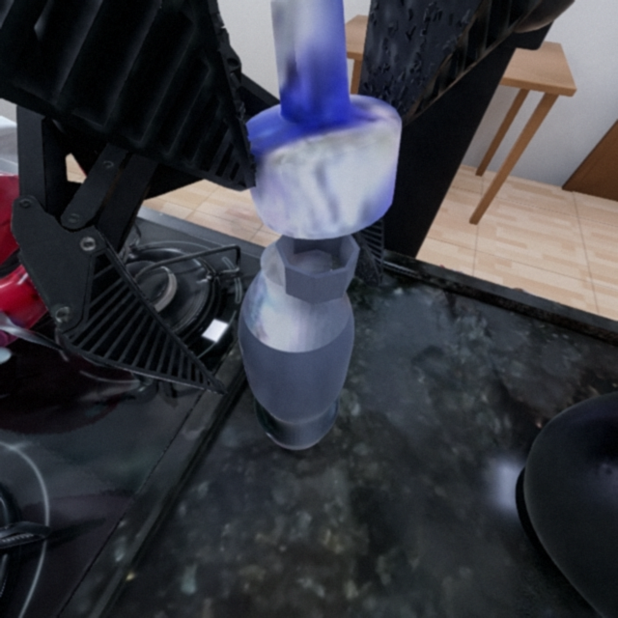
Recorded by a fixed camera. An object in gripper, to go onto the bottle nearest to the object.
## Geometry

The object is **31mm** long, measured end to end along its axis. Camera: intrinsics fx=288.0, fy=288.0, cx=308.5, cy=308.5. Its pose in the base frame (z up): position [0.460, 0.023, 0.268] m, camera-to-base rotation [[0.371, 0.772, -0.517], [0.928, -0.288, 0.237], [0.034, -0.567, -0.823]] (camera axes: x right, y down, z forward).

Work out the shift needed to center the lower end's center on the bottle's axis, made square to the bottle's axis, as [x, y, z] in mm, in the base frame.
[-6.1, 2.6, 0.0]
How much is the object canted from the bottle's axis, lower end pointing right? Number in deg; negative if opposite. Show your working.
Lower end at (322, 198)
20 mm back along its center line: (313, 87)
If it were straight, that would be at (331, 89)
The difference has a component of 18.6 px left
At about 6.07 px/mm, that's 18.6 / 6.07 = 3.1 mm
Its back end leans asin(3.1 / 20) = 9° that way, so its lower end points right
Answer: 9
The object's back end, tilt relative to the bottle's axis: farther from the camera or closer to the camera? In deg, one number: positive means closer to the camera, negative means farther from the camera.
-4
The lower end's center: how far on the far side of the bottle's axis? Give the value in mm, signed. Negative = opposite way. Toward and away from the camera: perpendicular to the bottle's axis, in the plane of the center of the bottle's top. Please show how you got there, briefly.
Lower end at (322, 198), bottle at (317, 246)
Gap along the axis ≈ 20.4 mm
Pushed straight on, it lands at (317, 262)
Its miss has a component of 16.7 px closer to the camera
Scale that way ≈ 2.51 px/mm
Offset = 16.7 / 2.51 = 6.7 mm
Answer: -6.7
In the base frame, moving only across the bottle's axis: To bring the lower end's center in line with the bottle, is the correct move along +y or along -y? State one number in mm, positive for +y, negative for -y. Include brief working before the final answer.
Move right ≈ -0.4 mm, along [0.44, 0.90, 0.00]
Move farther from the camera ≈ 6.7 mm, along [-0.90, 0.44, 0.00]
y: -0.4 × 0.9 + 6.7 × 0.44 = 2.6 mm
Answer: 2.6
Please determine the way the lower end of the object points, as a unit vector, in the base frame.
[0.13, 0.11, -0.99]
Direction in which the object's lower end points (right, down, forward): [0.11, 0.62, 0.77]
